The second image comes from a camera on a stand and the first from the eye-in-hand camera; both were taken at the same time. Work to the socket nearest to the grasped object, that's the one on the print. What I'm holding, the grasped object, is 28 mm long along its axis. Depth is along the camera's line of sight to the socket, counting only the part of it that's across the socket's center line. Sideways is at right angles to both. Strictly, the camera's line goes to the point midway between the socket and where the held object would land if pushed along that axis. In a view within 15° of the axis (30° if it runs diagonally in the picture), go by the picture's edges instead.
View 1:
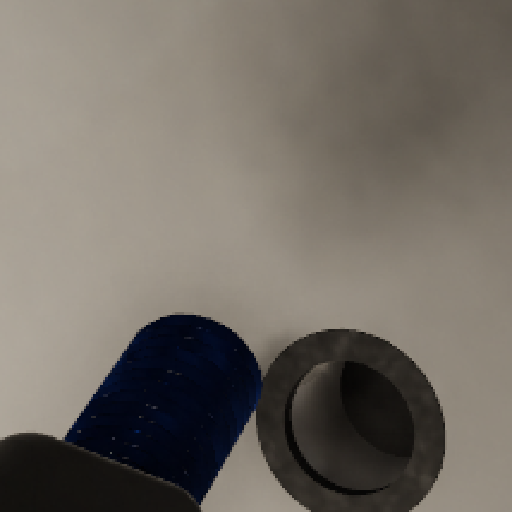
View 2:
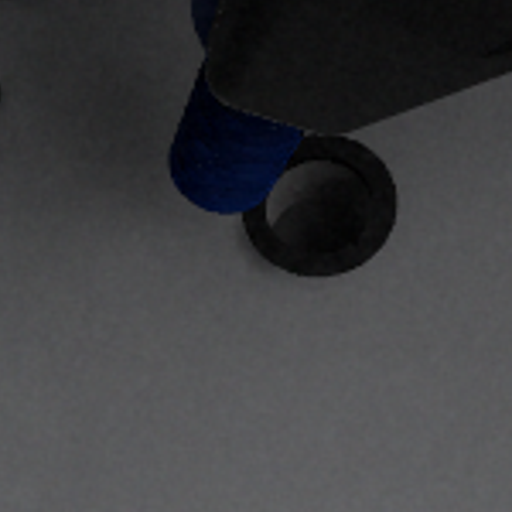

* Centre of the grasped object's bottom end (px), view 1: x=194, y=372
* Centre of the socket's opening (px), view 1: x=347, y=428
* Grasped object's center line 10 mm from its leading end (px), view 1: x=139, y=460
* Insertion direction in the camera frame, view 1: [0.54, -0.23, 0.81]
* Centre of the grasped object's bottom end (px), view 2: x=221, y=168
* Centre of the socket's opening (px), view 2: x=318, y=204
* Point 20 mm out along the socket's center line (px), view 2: x=320, y=94
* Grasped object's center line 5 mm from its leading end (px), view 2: x=236, y=136
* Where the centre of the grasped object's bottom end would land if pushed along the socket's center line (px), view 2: x=231, y=230
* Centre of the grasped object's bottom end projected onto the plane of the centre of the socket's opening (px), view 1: x=287, y=325
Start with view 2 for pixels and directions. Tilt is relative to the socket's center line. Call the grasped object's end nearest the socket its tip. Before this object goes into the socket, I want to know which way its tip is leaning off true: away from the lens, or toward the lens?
Toward the lens
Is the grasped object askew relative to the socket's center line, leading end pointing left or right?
Left
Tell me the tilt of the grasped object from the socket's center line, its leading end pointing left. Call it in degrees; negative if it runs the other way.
16
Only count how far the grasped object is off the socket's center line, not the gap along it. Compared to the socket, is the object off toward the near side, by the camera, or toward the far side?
Toward the near side, 2 mm.
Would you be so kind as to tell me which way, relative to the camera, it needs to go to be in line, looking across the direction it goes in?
Away from the camera
